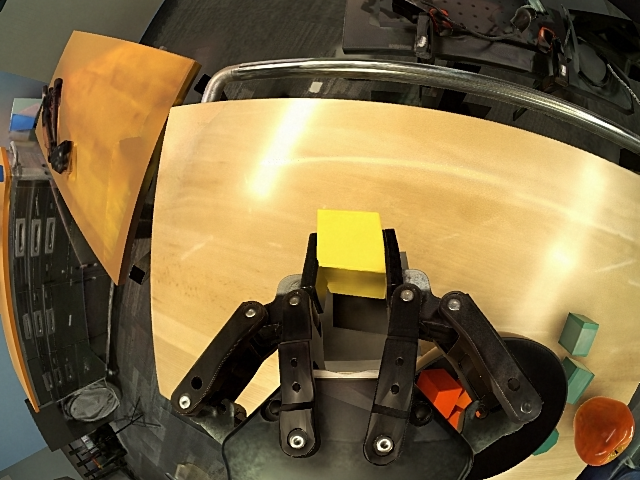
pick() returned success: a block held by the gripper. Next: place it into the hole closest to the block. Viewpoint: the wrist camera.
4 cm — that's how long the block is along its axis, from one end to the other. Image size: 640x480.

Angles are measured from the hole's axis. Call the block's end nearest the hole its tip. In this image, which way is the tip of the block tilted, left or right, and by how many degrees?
Right, 4.7 degrees

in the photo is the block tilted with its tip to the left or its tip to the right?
right

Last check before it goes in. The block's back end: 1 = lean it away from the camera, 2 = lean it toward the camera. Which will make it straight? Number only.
1

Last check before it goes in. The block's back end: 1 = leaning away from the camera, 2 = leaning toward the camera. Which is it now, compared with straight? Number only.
2

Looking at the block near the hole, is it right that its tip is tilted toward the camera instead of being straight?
No

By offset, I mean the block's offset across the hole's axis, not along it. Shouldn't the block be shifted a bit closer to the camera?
Yes

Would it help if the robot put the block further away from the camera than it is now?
No

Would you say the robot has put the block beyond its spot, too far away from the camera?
Yes

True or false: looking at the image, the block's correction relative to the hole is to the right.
True
